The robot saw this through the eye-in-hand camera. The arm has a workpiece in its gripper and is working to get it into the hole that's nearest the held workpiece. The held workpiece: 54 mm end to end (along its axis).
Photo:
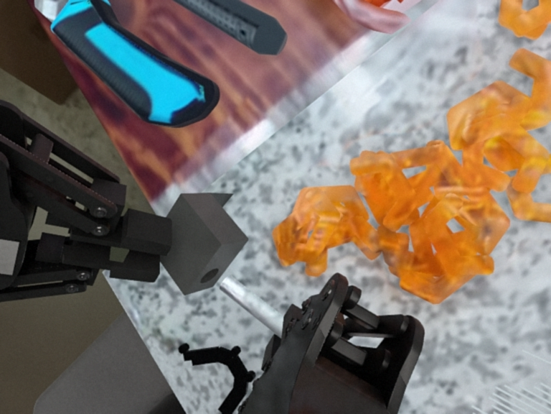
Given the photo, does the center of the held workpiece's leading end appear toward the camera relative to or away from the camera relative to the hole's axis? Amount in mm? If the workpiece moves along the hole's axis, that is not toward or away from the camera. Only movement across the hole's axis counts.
Toward, 7 mm
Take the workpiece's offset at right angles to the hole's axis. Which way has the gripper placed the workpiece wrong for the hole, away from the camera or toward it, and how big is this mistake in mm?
Toward the camera, 7 mm.
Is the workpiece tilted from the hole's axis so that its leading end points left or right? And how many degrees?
Left, 13 deg
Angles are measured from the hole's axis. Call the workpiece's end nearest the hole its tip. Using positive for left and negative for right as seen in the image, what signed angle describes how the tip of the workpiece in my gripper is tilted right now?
13°
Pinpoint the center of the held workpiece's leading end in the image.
(225, 282)
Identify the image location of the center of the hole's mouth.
(209, 275)
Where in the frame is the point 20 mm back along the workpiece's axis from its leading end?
(259, 309)
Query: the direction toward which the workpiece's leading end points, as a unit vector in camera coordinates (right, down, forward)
[-0.78, -0.53, 0.32]
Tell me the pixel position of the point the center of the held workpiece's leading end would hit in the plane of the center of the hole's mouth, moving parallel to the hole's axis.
(212, 266)
